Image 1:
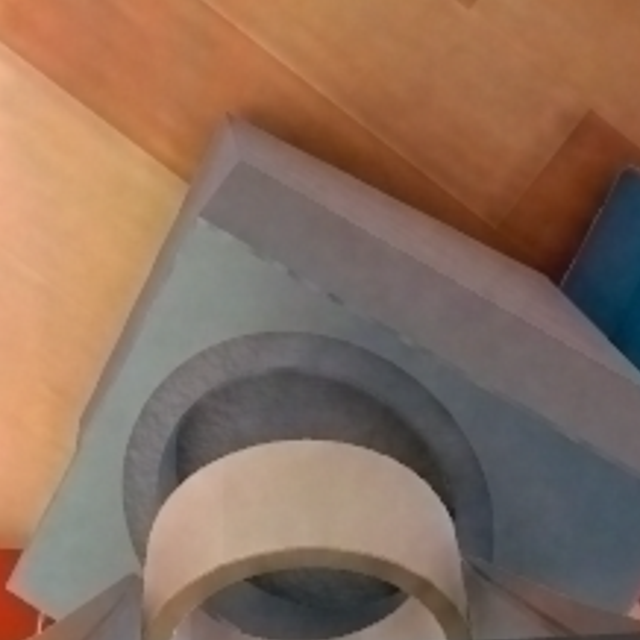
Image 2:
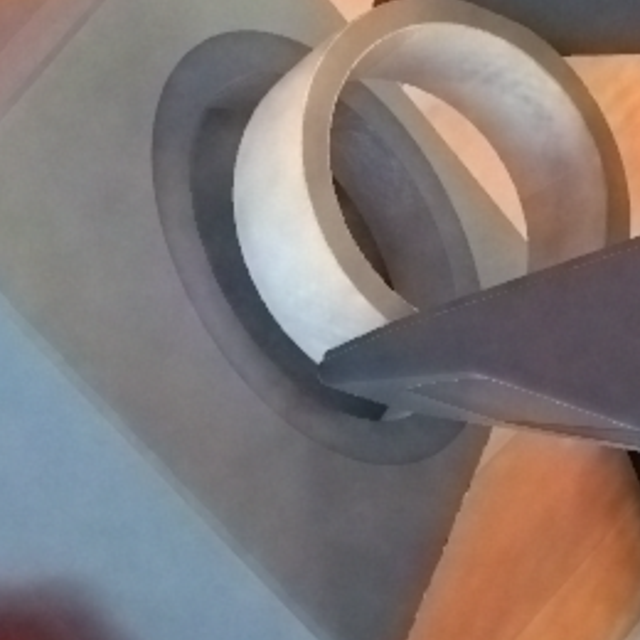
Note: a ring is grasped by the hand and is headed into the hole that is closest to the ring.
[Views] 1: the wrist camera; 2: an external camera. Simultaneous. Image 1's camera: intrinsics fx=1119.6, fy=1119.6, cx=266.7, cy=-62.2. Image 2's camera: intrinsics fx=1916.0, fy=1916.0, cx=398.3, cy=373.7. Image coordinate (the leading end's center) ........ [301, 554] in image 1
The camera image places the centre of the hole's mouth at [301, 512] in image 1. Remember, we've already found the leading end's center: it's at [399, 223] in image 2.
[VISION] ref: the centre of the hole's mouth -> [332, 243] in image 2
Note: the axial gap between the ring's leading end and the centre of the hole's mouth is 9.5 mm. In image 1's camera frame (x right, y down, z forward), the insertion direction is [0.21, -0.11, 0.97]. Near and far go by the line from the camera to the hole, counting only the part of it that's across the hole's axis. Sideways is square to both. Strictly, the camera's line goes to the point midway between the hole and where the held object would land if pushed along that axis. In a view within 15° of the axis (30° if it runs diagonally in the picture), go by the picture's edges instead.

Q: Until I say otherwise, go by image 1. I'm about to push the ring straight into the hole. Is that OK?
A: No. Swing the ring's rear end 16° left and 13° to the near side, pivoting on its leading end. Move the ring 1.5 mm left and 1.1 mm to the far side. Then slide it straight in.
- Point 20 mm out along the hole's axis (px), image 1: [272, 613]
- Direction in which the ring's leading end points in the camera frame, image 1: [-0.02, -0.38, 0.92]
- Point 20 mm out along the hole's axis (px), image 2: [467, 167]
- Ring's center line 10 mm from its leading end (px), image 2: [448, 193]
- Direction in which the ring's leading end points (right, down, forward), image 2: [-0.50, 0.24, 0.83]
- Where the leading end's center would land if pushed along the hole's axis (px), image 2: [336, 258]
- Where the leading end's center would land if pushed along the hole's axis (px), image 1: [314, 509]
